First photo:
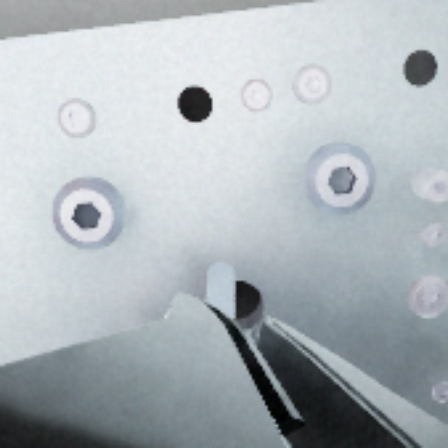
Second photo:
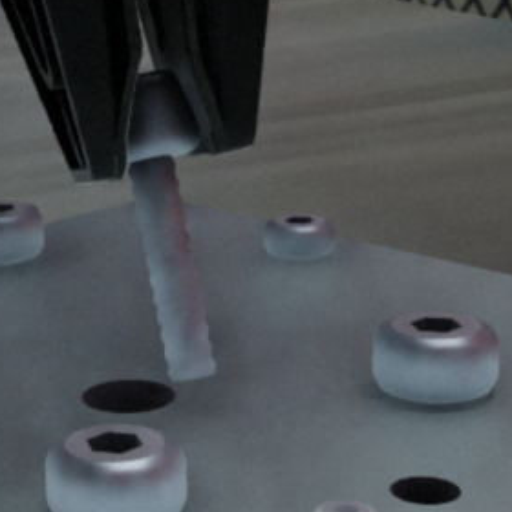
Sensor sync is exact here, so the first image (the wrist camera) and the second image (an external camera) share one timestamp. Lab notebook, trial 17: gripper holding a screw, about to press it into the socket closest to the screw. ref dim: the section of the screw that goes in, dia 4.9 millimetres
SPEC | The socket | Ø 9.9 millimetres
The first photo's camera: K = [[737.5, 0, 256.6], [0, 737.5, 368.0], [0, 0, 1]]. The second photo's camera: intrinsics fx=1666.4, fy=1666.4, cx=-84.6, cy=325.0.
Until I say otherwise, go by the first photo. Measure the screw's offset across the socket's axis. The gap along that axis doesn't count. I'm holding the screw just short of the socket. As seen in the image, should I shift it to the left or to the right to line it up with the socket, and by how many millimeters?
To the right, 3 mm
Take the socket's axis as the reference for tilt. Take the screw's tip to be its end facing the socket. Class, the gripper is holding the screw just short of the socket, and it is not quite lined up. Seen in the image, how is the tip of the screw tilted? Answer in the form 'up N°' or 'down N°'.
up 20°
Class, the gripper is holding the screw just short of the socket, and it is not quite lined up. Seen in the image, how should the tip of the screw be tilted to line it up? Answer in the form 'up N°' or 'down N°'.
down 20°
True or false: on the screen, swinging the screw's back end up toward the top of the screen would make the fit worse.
False
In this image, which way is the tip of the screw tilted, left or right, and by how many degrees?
Right, 2 degrees
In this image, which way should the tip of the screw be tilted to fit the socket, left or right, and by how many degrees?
Left, 2 degrees
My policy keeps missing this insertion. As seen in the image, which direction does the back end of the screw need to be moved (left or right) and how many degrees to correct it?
Right, 2 degrees
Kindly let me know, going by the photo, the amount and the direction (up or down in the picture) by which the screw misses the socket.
Up, 7 mm
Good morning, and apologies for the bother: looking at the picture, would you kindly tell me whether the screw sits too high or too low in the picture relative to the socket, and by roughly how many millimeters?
Too high, by 7 mm
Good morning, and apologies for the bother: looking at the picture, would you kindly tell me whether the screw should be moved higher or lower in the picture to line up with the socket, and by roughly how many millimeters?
Lower, by 7 mm
